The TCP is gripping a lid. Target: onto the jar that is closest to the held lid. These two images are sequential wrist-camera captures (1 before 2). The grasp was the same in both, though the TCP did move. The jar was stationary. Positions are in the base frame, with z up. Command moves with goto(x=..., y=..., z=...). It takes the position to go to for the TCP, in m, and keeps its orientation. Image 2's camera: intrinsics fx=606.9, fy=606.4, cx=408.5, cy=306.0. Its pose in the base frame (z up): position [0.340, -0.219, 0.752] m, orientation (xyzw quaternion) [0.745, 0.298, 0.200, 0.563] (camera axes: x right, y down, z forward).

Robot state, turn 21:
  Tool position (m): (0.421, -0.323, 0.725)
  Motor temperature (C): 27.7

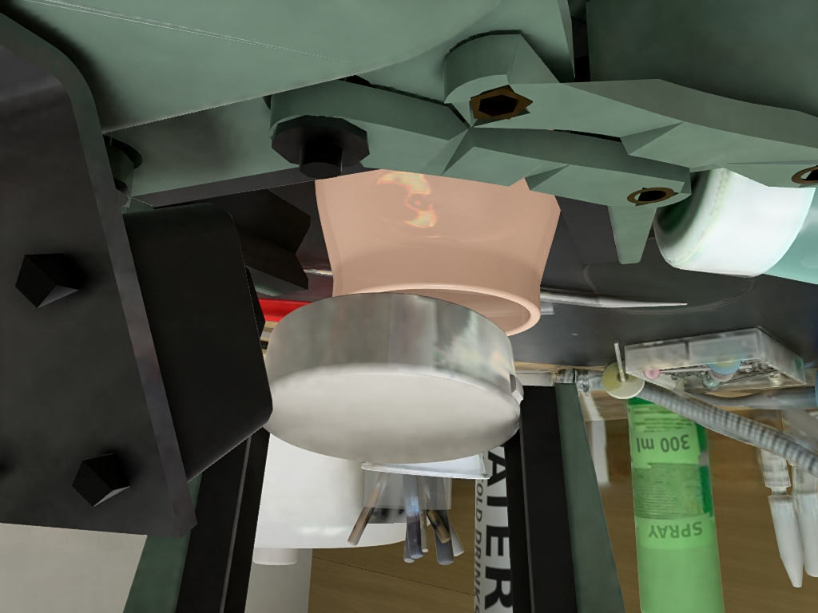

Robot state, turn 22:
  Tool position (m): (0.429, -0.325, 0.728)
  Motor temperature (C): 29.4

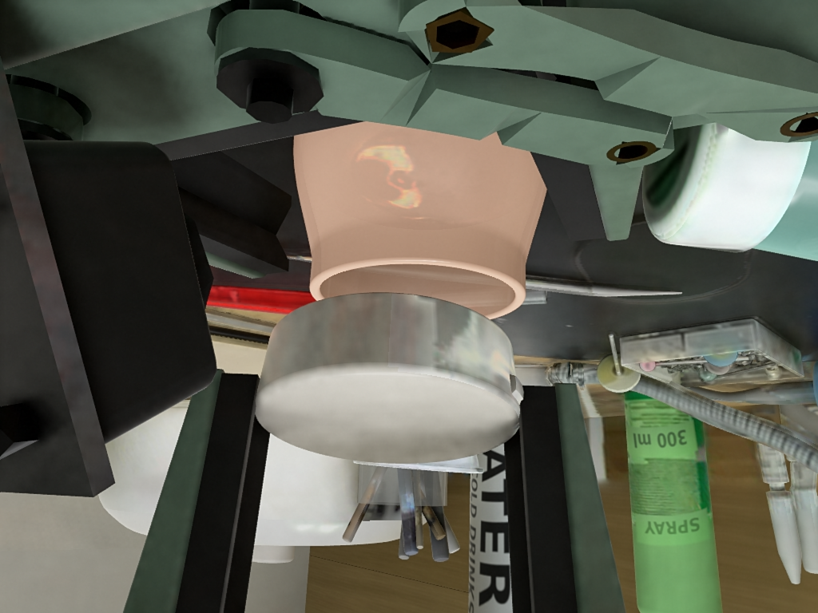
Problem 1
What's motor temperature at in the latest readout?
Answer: 29.4 C
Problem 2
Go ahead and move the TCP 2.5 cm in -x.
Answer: goto(x=0.404, y=-0.325, z=0.728)
